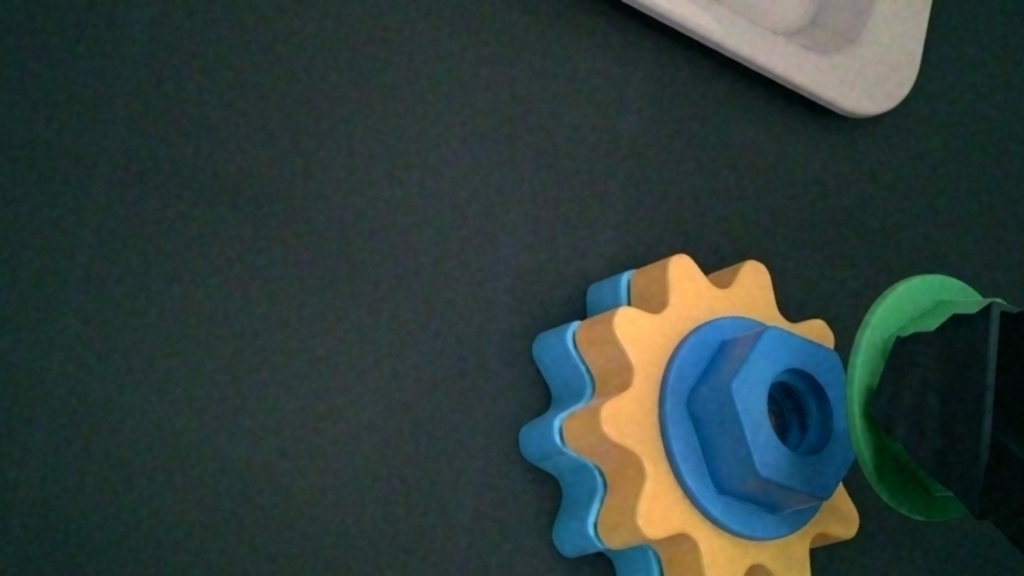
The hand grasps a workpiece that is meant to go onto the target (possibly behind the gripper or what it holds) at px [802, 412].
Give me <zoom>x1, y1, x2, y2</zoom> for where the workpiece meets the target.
<zoom>534, 86, 1024, 576</zoom>
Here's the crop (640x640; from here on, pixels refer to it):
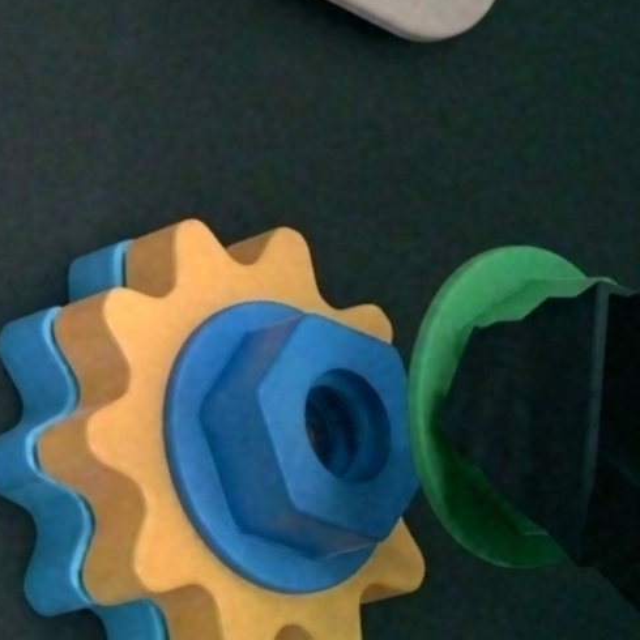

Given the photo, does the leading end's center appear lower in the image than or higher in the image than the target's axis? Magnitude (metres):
lower, 0.0028 m
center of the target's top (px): x=350, y=426
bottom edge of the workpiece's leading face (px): x=536, y=563
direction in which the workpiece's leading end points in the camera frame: [-0.64, 0.04, 0.77]
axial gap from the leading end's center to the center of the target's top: 0.0236 m
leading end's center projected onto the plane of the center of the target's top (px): x=359, y=450
